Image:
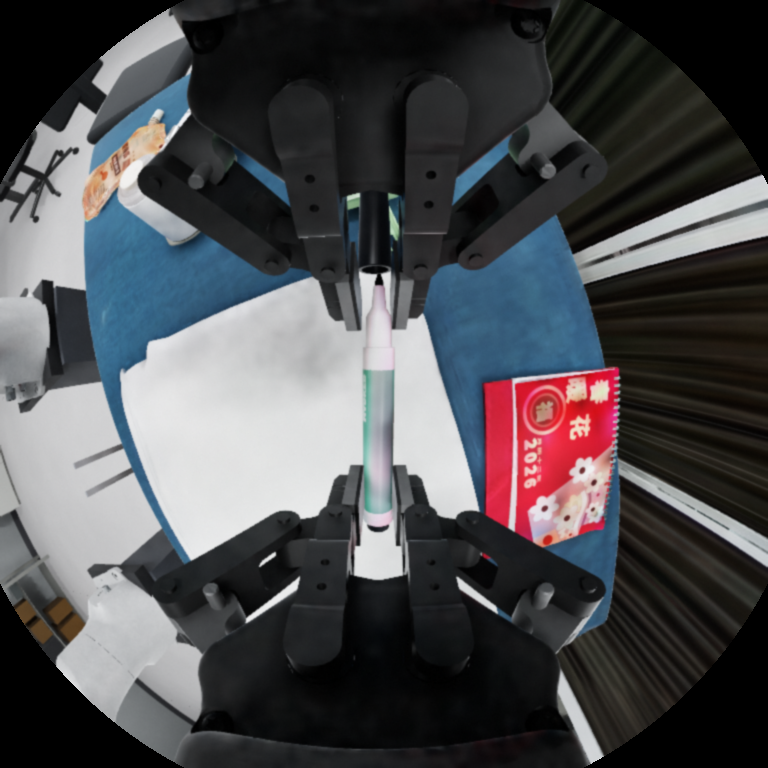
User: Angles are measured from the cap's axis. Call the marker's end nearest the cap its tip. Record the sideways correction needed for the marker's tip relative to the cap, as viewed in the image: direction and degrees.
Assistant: Left, 1.6°

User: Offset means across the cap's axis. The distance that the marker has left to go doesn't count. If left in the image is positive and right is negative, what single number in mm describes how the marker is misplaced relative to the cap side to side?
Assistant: -1.8 mm

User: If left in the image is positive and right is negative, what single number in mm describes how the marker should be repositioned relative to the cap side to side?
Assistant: +1.8 mm

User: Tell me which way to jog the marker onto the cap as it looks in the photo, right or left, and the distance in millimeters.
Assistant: Left, 1.8 millimeters

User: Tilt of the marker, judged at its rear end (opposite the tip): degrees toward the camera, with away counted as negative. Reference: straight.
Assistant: -3.3°

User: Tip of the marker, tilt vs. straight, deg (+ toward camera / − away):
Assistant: 3.3°

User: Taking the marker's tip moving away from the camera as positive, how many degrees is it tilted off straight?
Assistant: -3.3°
